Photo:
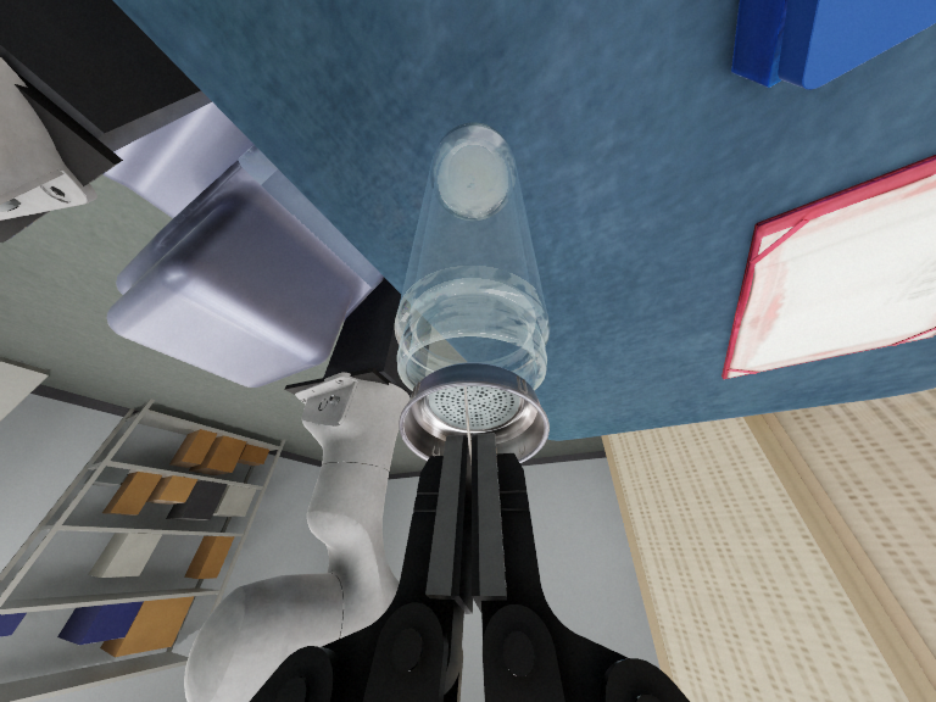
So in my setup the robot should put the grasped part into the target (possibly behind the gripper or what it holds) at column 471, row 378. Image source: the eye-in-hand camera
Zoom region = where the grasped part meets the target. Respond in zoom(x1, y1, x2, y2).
zoom(310, 260, 570, 520)
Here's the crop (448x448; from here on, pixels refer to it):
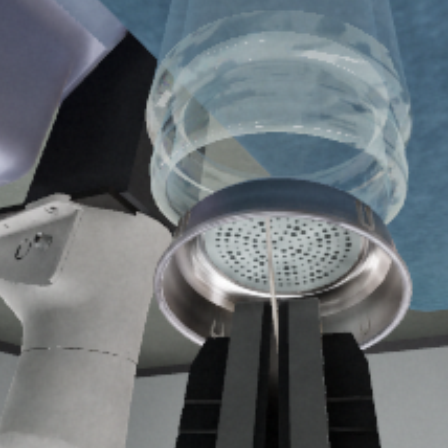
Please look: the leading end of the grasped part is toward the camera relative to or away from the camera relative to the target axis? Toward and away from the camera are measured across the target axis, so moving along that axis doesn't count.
Away
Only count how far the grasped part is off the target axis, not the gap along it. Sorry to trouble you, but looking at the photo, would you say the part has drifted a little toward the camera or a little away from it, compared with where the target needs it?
away
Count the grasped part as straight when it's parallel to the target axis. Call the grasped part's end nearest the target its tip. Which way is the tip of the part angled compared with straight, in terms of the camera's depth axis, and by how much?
Away from the camera, 15°
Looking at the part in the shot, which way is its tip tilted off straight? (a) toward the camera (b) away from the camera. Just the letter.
b
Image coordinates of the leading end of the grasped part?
(282, 243)
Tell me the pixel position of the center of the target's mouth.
(278, 203)
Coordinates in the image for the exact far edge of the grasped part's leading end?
(281, 299)
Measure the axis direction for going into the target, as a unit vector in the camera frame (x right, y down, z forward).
[0.02, -0.81, 0.58]
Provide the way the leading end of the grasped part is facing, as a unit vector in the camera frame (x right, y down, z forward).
[0.04, -0.63, 0.77]
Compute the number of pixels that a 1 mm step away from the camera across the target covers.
2.1
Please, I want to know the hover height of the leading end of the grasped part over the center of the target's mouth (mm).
9 mm
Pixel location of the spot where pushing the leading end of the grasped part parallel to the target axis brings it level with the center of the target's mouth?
(283, 208)
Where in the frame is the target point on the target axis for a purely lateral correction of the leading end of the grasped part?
(277, 238)
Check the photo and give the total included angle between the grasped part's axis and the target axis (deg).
15°
